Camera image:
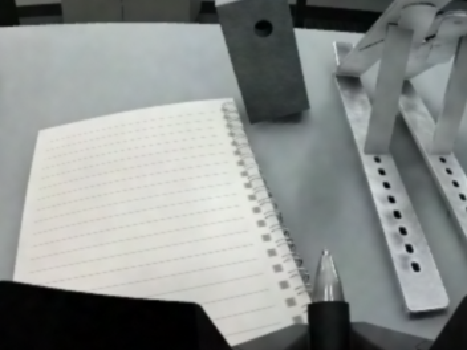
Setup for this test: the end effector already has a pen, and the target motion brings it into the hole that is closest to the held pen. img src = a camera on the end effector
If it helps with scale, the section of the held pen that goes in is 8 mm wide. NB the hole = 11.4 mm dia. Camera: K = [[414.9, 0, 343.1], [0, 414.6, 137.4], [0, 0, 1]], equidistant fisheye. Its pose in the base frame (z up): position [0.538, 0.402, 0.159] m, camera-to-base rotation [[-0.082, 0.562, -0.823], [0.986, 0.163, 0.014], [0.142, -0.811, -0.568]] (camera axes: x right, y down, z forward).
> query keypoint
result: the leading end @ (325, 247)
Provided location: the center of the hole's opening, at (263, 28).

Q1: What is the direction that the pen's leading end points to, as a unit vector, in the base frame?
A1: [-0.93, -0.18, 0.33]
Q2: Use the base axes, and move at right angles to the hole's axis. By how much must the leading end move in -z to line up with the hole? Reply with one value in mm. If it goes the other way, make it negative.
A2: 0.2
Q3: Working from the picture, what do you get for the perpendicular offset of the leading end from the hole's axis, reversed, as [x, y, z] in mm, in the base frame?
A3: [0.9, -2.7, -0.2]
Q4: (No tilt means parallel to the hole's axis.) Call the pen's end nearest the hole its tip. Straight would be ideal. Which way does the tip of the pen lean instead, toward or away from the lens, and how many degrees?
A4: Toward the lens, 17°
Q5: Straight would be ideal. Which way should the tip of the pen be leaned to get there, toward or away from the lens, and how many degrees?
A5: Away from the lens, 17°
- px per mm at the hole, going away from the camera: 1.5
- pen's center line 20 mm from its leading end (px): (328, 316)
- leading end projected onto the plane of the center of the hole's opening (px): (268, 28)
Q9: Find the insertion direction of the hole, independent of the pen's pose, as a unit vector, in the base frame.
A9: [-0.95, -0.33, 0.00]
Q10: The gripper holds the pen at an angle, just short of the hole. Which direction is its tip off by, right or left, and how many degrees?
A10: Right, 12 degrees
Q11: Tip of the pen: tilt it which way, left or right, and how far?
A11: 12° to the left
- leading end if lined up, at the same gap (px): (315, 248)
